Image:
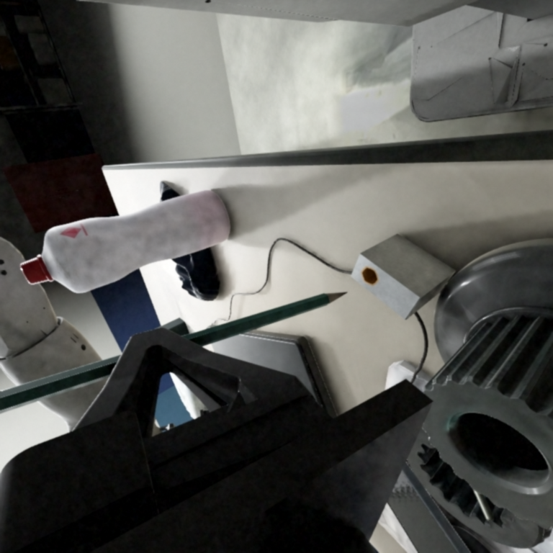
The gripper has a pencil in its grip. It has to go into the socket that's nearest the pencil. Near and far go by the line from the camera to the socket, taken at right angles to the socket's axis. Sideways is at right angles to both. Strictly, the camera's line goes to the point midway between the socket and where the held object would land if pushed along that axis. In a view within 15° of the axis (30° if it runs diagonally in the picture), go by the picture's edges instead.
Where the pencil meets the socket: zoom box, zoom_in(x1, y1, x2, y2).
zoom_in(300, 230, 430, 360)
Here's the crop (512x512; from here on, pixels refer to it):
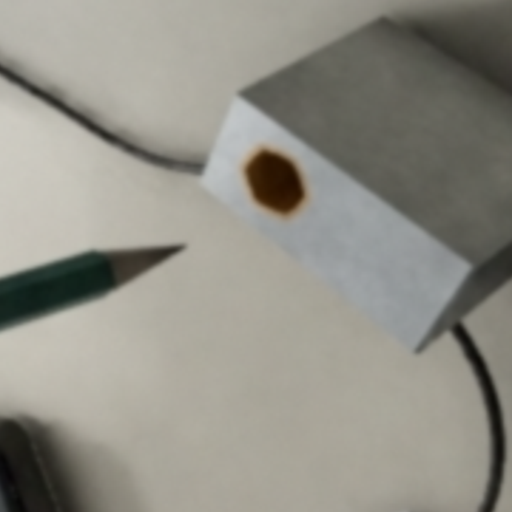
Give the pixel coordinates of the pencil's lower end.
(187, 245)
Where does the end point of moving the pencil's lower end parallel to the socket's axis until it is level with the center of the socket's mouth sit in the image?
(309, 170)
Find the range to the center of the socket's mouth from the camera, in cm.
21.9 cm
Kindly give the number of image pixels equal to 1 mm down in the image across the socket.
5.7
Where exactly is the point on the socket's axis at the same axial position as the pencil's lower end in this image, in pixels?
(153, 255)
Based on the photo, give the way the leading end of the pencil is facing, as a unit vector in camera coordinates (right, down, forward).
[0.84, -0.20, 0.50]
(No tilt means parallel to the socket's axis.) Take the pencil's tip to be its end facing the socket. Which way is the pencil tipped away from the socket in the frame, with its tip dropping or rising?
dropping
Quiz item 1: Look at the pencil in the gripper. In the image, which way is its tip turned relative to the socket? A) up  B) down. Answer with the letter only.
B
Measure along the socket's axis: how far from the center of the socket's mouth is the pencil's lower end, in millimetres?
32.2 mm
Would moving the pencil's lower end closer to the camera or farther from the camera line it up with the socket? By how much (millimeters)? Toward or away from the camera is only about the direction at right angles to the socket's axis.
farther, 8.3 mm
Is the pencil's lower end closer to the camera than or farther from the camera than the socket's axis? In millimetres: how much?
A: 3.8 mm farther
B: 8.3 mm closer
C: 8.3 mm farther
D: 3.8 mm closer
B
